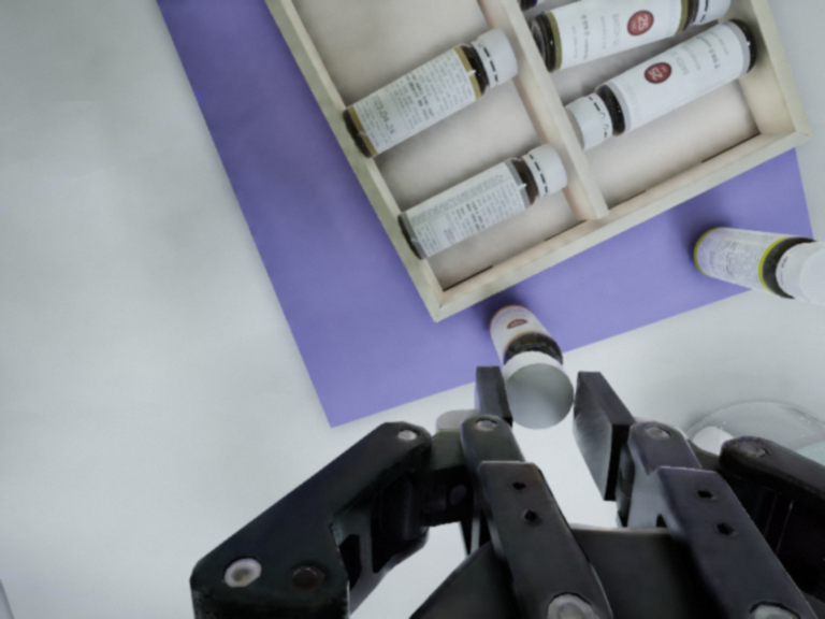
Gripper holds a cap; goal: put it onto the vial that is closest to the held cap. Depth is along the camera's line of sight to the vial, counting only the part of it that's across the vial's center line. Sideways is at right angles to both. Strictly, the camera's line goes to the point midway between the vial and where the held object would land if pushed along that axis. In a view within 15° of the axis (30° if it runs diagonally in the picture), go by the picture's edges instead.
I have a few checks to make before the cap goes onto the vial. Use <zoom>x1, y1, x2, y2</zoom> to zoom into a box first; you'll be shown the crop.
<zoom>420, 280, 610, 470</zoom>
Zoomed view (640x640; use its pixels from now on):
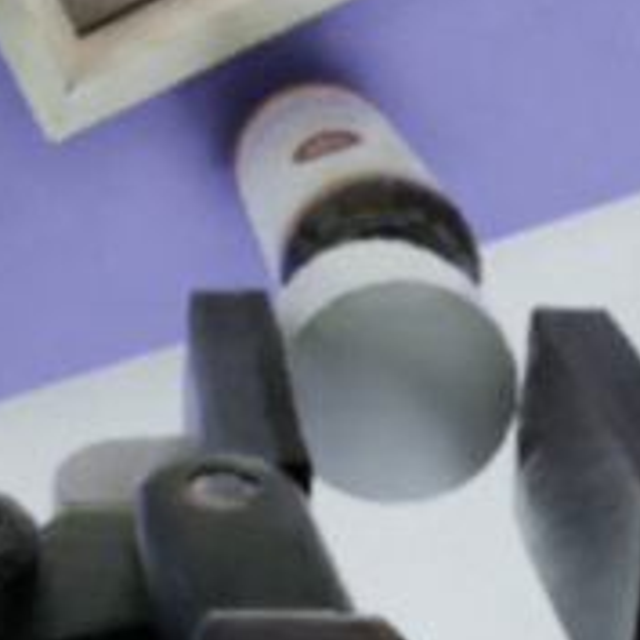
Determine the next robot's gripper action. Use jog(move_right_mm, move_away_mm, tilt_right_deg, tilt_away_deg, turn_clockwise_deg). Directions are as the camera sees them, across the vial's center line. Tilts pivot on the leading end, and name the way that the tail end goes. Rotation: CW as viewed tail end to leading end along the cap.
jog(4.1, 10.8, 1, 1, 0)
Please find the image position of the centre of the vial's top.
(396, 300)
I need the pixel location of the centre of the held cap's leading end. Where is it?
(374, 343)
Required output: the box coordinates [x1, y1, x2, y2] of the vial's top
[317, 225, 475, 375]
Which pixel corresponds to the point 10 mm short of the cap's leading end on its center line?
(391, 380)
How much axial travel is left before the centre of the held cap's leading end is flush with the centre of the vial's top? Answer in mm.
35 mm
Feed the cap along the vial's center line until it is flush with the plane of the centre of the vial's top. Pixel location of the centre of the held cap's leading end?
(321, 237)
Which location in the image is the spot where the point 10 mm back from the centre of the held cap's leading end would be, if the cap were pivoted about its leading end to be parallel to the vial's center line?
(394, 381)
